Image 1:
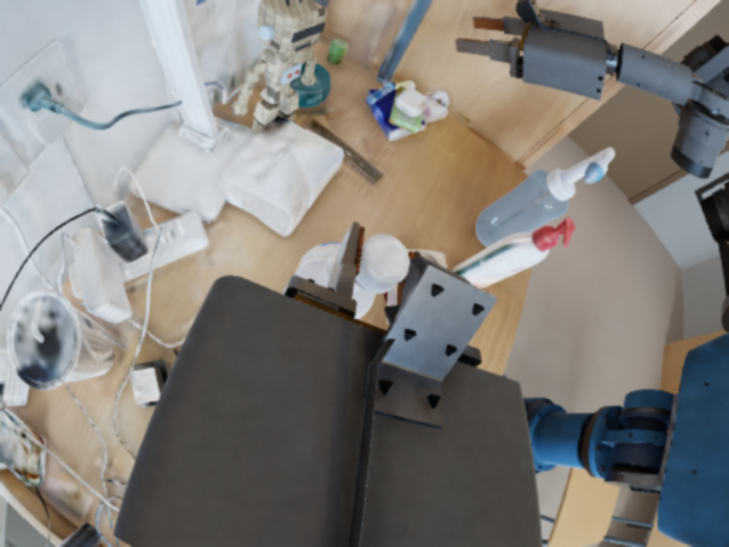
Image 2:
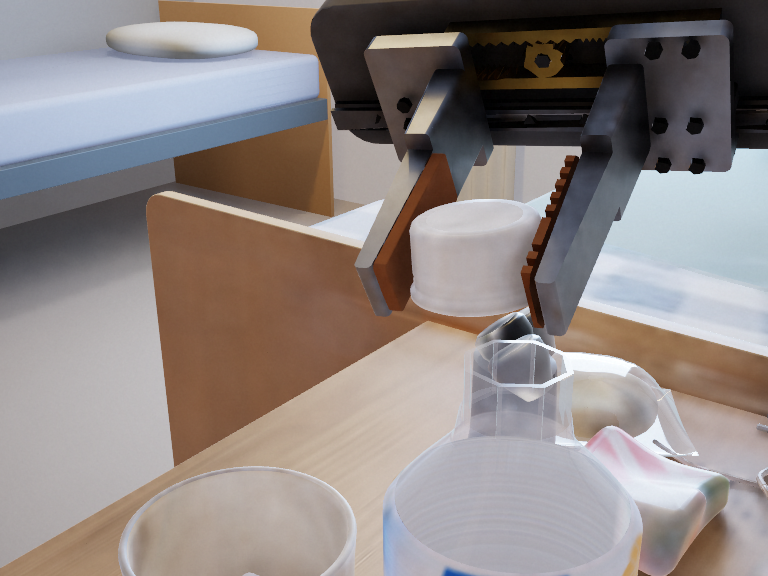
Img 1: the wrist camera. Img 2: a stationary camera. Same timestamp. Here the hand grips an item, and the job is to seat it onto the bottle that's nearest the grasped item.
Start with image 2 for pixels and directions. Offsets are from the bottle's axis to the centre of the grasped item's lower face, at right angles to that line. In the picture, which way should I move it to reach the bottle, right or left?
right
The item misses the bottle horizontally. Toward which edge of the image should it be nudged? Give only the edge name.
right
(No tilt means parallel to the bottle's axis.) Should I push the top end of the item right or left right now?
Right
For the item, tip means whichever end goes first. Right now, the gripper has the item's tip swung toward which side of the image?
Right
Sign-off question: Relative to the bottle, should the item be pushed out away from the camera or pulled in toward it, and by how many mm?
In toward the camera, 5.3 mm
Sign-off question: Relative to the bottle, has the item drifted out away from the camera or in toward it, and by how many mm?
Out away from the camera, 5.3 mm
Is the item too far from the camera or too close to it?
Too far from the camera, by 5.3 mm.
